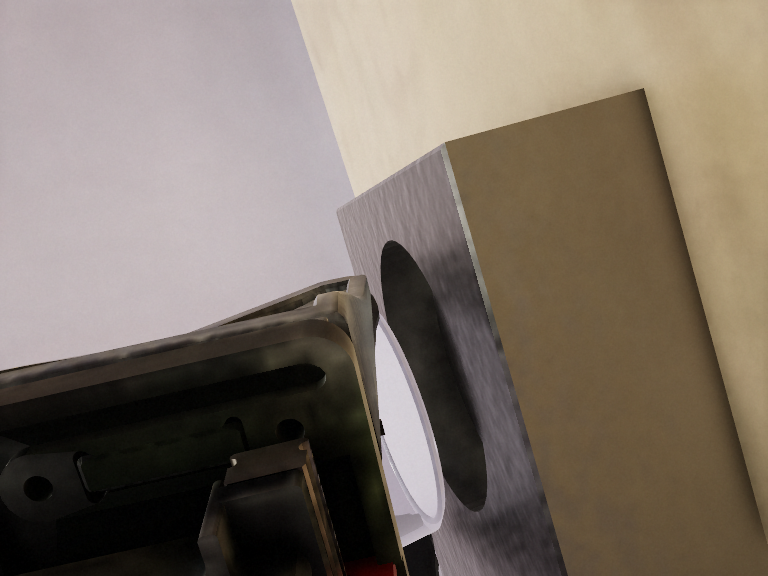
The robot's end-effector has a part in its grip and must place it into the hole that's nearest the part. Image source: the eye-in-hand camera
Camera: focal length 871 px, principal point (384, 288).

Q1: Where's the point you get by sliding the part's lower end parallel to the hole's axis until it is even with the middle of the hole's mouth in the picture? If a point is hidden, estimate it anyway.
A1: (417, 405)
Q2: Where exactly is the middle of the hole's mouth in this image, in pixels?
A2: (428, 375)
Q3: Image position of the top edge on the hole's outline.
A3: (384, 244)
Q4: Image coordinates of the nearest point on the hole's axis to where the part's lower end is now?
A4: (408, 381)
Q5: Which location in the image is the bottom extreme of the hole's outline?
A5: (473, 511)
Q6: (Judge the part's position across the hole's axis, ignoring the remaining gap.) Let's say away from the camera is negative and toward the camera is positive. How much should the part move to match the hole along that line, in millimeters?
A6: +20.9 mm
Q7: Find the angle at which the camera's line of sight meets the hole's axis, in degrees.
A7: 78
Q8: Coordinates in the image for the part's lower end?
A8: (399, 411)
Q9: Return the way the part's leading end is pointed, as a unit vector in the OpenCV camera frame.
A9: [0.93, -0.29, 0.23]
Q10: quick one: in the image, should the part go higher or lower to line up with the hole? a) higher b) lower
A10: a
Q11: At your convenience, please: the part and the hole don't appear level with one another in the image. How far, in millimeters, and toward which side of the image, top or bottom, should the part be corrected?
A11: Toward the top, 5.2 mm
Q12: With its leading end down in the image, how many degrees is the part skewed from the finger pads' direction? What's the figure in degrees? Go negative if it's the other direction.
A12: 1
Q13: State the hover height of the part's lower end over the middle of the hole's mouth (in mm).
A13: 4.2
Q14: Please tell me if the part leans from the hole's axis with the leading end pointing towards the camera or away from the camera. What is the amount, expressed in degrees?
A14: 2 deg away
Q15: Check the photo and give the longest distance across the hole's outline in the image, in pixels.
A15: 284
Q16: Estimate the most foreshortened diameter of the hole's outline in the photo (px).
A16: 61
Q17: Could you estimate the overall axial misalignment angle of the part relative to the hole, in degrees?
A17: 2
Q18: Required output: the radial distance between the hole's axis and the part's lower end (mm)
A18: 21.5
